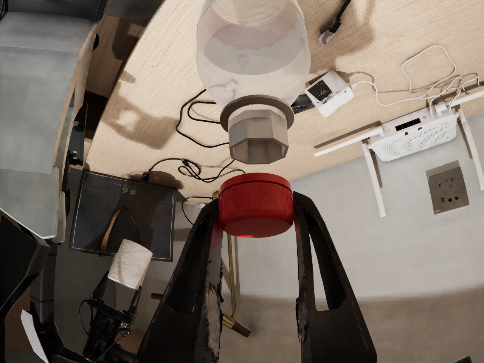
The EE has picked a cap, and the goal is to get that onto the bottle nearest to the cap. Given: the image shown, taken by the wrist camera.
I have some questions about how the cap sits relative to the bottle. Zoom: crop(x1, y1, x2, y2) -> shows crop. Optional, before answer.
crop(180, 90, 320, 230)
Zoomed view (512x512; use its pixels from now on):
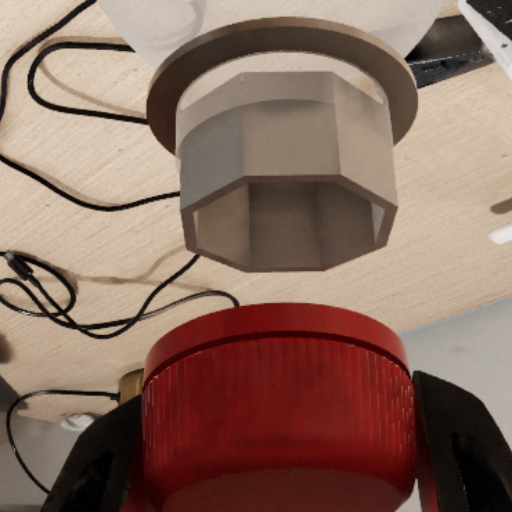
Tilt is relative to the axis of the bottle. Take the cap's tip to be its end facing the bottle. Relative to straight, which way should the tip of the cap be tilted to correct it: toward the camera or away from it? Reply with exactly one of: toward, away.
toward
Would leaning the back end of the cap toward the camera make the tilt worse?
Yes
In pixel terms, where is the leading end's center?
(275, 370)
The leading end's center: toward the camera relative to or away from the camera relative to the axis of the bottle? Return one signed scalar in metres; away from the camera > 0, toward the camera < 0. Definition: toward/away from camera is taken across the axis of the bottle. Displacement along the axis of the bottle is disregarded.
+0.0085
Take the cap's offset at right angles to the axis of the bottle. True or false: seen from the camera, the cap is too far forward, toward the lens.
False
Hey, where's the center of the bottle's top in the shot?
(288, 229)
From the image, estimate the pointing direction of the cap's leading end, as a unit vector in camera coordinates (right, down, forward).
[-0.02, -0.87, 0.49]
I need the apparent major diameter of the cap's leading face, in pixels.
264 px
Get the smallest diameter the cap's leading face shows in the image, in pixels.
120 px
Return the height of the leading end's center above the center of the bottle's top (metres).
0.0140 m
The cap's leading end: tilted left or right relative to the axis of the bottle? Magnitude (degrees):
Left, 1°
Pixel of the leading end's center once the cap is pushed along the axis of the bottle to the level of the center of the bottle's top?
(272, 261)
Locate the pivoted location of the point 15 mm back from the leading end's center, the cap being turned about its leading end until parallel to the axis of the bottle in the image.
(279, 497)
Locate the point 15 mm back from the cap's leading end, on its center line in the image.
(281, 492)
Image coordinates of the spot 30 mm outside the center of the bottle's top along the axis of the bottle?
(299, 493)
